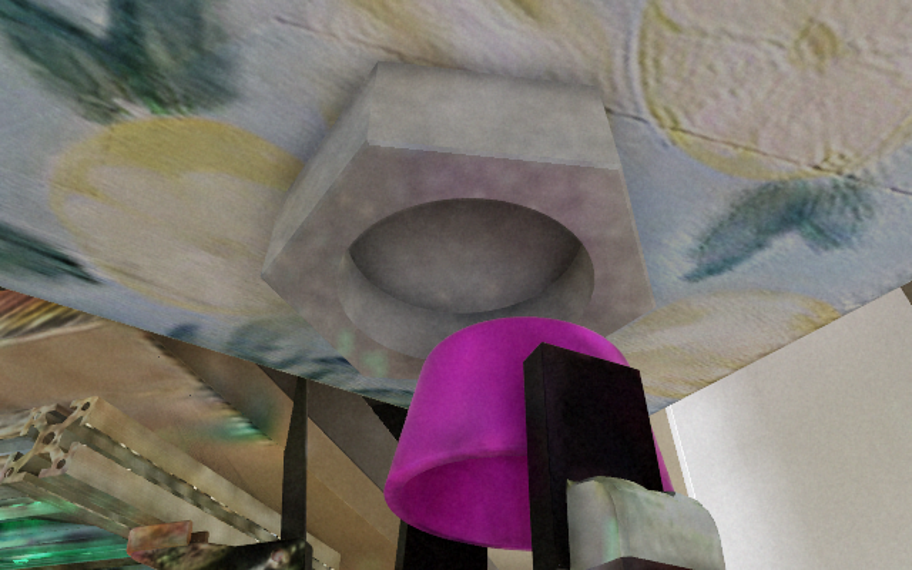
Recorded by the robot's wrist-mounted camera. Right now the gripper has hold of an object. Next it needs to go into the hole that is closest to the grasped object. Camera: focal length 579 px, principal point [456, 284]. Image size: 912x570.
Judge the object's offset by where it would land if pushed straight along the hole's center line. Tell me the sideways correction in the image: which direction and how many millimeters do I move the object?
Left, 12.8 mm

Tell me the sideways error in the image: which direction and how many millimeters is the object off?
Right, 12.8 mm

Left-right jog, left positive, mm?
12.8 mm

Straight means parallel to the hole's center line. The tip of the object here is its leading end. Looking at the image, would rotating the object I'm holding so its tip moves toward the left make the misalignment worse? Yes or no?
No

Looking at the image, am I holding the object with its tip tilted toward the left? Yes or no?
No

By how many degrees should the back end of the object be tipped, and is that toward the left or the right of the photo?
4°, toward the right.

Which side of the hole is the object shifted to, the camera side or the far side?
The far side, 18.7 mm.

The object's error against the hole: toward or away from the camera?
Away
